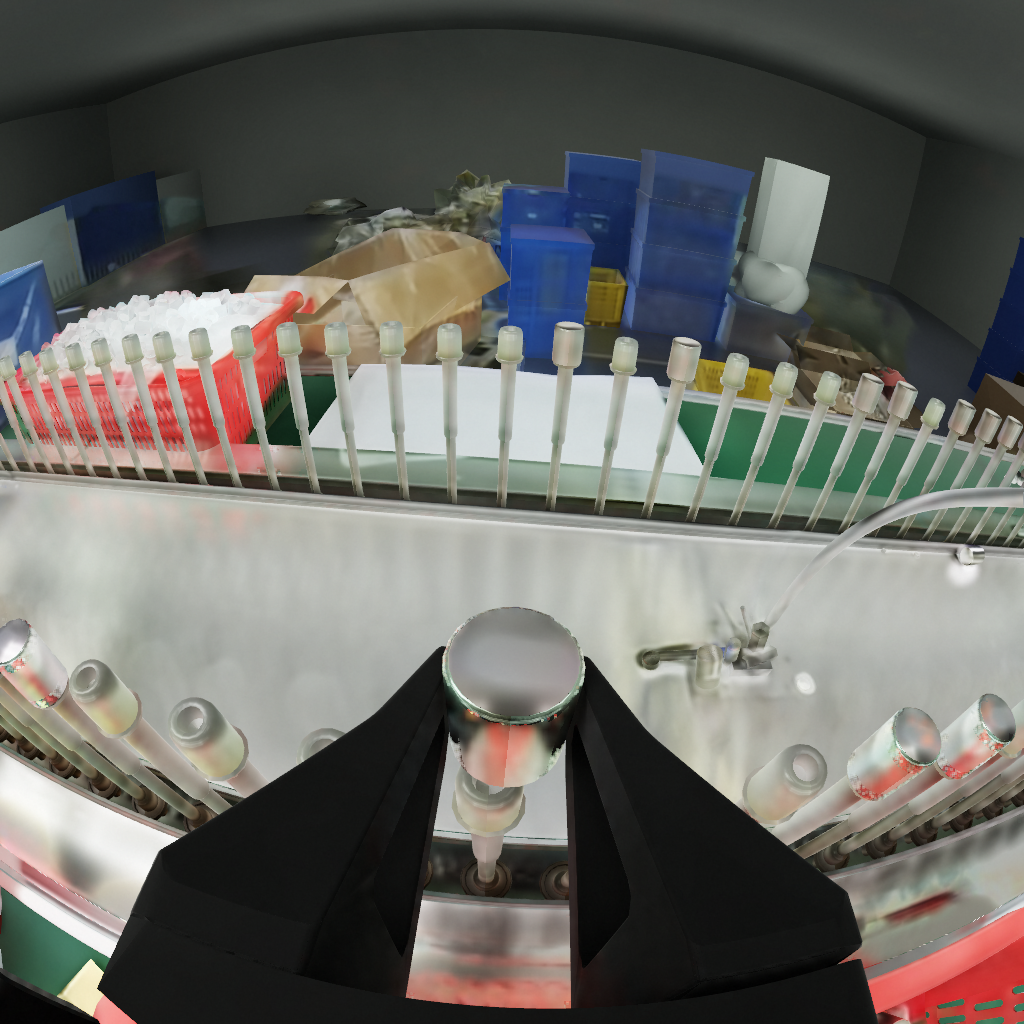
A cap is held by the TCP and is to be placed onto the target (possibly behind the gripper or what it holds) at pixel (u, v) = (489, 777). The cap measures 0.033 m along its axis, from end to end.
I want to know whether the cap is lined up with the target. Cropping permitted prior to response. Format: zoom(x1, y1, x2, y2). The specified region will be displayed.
zoom(400, 620, 630, 850)
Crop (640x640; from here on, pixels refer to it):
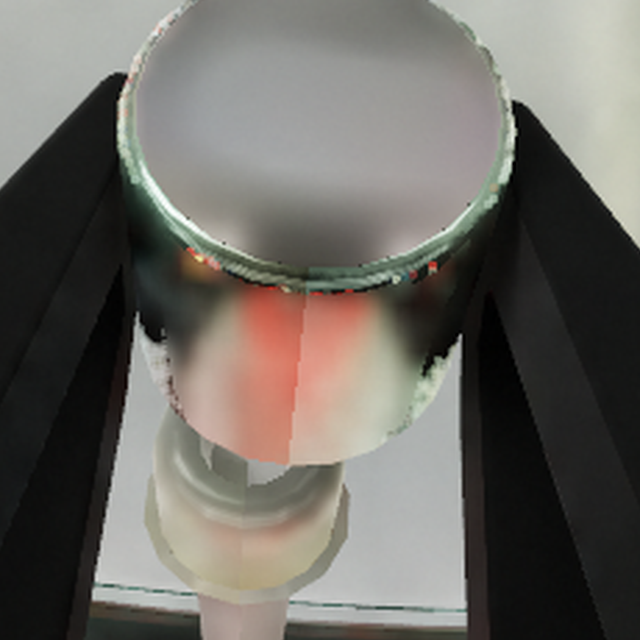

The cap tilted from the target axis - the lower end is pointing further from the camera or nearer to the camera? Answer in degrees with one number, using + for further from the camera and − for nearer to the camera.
-2

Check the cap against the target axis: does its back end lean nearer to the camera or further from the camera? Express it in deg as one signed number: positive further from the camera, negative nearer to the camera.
2

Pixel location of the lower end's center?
(298, 321)

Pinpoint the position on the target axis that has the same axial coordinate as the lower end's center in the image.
(256, 299)

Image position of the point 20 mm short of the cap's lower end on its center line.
(309, 202)

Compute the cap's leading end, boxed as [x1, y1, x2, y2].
[140, 189, 455, 465]

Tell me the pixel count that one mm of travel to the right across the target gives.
9.7

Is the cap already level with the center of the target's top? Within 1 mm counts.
no

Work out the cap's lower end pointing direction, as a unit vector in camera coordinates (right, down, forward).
[-0.05, 0.76, 0.64]

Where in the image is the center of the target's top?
(249, 439)

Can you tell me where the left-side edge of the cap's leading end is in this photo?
(140, 307)

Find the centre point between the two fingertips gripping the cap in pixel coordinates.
(312, 147)

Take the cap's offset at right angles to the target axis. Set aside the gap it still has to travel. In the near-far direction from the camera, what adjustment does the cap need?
Move it farther from the camera.

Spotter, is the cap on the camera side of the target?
Yes

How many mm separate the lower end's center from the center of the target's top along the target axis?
37 mm

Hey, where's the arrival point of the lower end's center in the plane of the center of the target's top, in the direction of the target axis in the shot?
(282, 456)
